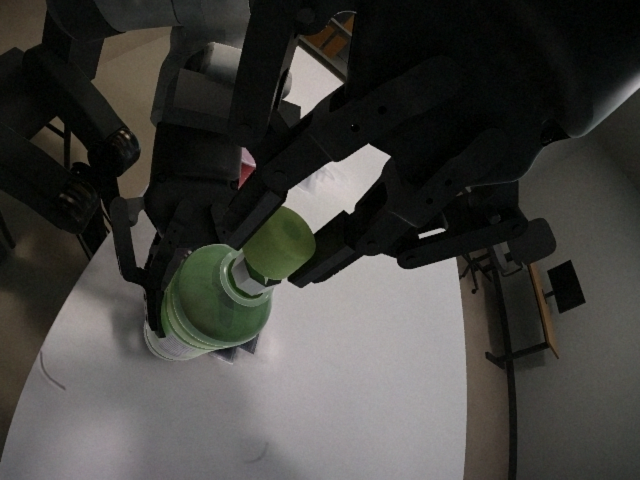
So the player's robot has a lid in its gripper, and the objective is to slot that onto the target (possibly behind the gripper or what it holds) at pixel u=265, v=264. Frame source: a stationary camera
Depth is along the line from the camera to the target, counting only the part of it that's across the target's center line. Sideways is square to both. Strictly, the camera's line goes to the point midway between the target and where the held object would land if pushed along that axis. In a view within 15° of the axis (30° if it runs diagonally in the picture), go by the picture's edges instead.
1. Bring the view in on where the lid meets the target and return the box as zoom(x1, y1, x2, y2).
zoom(220, 210, 320, 310)
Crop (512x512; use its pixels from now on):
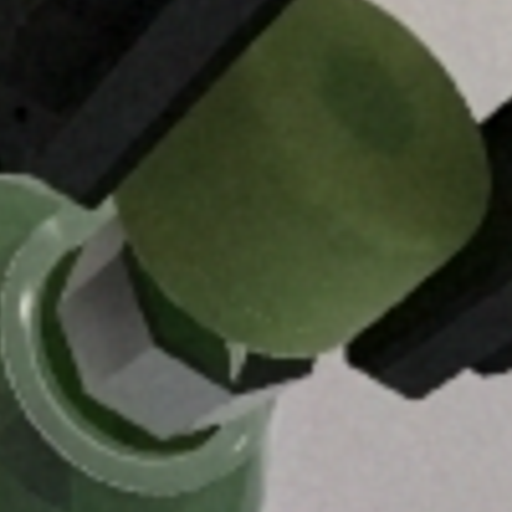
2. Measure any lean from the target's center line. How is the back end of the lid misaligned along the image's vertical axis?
Tilted up
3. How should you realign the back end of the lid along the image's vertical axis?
Tilt it down
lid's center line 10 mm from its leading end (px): [312, 154]
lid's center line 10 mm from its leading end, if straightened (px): [307, 168]
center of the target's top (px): [232, 277]
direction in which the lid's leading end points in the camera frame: [-0.66, 0.54, 0.52]
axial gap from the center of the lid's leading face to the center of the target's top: 9.1 mm
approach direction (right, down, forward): [-0.63, 0.42, 0.65]
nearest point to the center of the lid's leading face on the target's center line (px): [282, 240]
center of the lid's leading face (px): [247, 214]
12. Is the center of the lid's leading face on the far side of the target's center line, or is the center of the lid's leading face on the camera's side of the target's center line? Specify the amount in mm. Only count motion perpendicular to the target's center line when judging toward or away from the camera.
1.5 mm to the camera's side
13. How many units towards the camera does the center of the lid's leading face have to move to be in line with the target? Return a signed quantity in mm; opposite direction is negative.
-1.5
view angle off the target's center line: 38°
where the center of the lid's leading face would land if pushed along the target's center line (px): [199, 252]
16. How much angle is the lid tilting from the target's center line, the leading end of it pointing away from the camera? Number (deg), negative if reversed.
-9
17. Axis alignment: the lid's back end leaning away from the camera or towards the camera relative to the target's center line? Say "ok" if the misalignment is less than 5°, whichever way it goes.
away
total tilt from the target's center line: 10°
